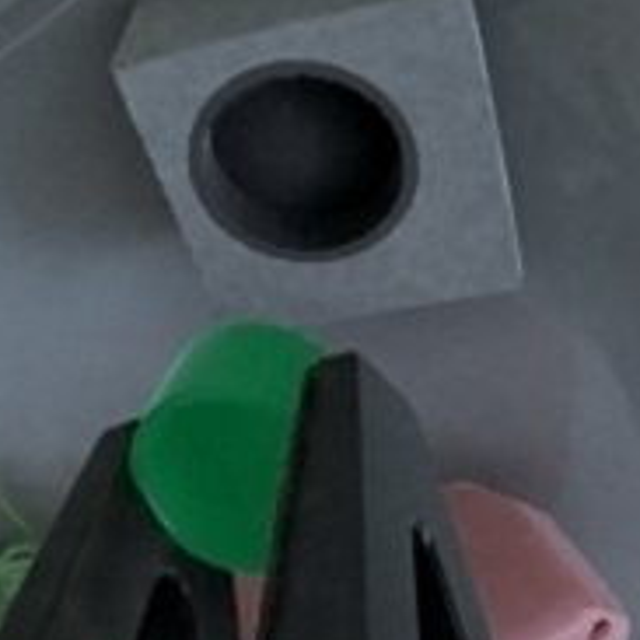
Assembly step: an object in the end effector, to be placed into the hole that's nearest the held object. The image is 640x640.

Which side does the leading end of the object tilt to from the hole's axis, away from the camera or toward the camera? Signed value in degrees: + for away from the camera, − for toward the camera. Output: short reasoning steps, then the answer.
If it were straight, the object would be seen about 47° from end-on
It's seen about 38° from end-on
Its tail end leans 47 - 38 = 9° toward the camera, so its leading end points away from the camera
Final answer: 9

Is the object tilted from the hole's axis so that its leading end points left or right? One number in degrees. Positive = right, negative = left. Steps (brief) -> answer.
Leading end at (267, 414)
10 mm back along its center line: (240, 476)
If it were straight, that would be at (261, 492)
The difference has a component of 21.0 px left
At about 10.71 px/mm, that's 21.0 / 10.71 = 2.0 mm
Its tail end leans asin(2.0 / 10) = 12° that way, so its leading end points right
Final answer: 12

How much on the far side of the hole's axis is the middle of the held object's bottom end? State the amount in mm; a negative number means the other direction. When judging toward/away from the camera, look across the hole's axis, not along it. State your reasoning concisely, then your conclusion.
Leading end at (267, 414), hole at (303, 167)
Gap along the axis ≈ 27.8 mm
Pushed straight in, it lands at (281, 248)
Its miss has a component of 82.5 px away from the camera
Scale that way ≈ 6.97 px/mm
Offset = 82.5 / 6.97 = 11.8 mm
Final answer: 11.8

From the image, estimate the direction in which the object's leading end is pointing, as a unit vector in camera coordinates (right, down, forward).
[0.26, -0.61, 0.75]

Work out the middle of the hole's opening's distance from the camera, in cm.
11.3 cm

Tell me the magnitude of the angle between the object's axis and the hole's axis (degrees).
15°
